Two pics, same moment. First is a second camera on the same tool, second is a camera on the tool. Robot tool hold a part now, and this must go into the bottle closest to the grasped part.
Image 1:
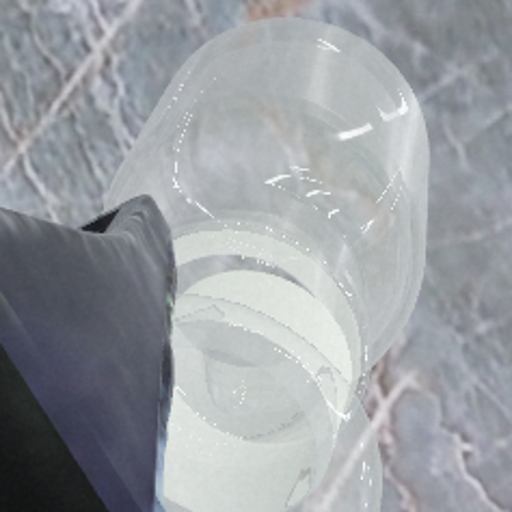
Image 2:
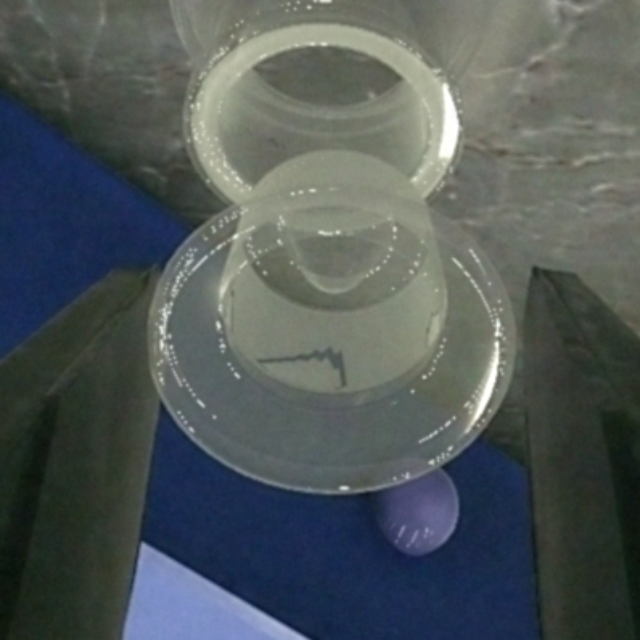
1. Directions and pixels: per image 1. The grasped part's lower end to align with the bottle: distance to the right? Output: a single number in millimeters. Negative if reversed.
-3.1
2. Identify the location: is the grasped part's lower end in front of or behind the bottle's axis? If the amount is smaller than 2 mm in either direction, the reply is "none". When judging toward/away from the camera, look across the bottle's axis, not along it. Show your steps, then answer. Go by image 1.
Image 1: leading end at (255, 359), bottle at (230, 351)
Image 2: leading end at (336, 233), bottle at (324, 133)
Let g be the gap along the axis, d the offset away from image 1's camera, and s the offset to the right in image 1
s ≈ 3.1 mm
In image 1 it looks 0.0 mm out along the axis: 0.44 g + 0.9 d - 0.02 s = 0.0
In image 2 it looks 11.5 mm out along the axis: 0.62 g - 0.51 d + 0.6 s = 11.5
Solving: g = 11.1 mm, d = -5.4 mm
So: in front
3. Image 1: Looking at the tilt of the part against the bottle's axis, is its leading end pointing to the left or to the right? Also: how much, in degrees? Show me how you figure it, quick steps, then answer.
Leading end at (255, 359)
20 mm back along its center line: (203, 453)
If it were straight, that would be at (233, 443)
The difference has a component of 26.5 px to the left
At about 9.79 px/mm, that's 26.5 / 9.79 = 2.7 mm
Its back end leans asin(2.7 / 20) = 8° that way, so its leading end points to the right
So: 8° right
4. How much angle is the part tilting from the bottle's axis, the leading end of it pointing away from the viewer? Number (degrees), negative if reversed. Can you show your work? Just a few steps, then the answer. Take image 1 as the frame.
If it were straight, the part would be seen about 26° from end-on
It's seen about 33° from end-on
Its back end leans 33 - 26 = 7° away from the viewer, so its leading end points toward the viewer
So: -7
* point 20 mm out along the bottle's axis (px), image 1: (207, 429)
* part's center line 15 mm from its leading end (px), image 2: (333, 307)
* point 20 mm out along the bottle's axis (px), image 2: (316, 246)
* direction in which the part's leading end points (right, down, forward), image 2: [0.01, -0.49, 0.87]
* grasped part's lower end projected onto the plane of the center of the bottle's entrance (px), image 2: (339, 172)
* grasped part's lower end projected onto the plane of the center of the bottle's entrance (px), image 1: (265, 319)
